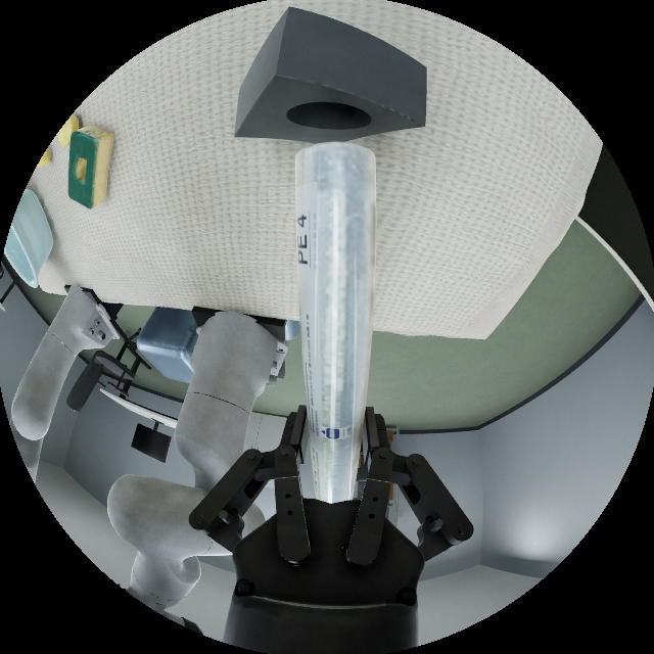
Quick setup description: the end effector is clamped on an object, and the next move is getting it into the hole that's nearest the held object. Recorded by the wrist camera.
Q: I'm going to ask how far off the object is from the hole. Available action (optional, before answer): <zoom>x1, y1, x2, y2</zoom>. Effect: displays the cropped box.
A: <zoom>150, 80, 510, 440</zoom>
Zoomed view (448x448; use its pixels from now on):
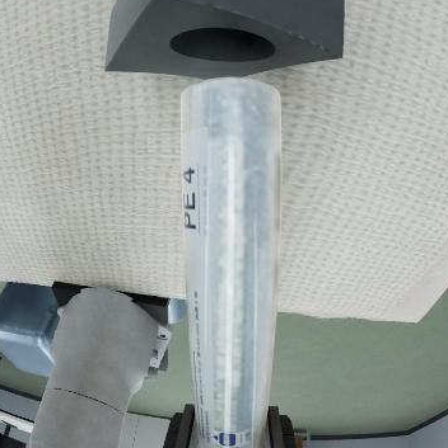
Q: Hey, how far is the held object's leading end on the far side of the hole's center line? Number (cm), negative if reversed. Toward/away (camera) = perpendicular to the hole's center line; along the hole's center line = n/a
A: 0.0
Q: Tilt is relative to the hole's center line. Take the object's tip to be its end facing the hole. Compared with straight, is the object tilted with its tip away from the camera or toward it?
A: It's tilted with its tip away from the camera.
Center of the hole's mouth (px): (222, 47)
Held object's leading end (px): (230, 93)
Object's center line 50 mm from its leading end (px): (232, 216)
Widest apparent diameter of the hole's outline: 106 px
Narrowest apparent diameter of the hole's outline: 34 px
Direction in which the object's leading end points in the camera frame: [-0.01, -0.93, -0.37]
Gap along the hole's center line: 2.1 cm
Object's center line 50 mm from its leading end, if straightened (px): (221, 212)
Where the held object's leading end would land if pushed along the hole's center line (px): (234, 47)
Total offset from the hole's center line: 0.5 cm
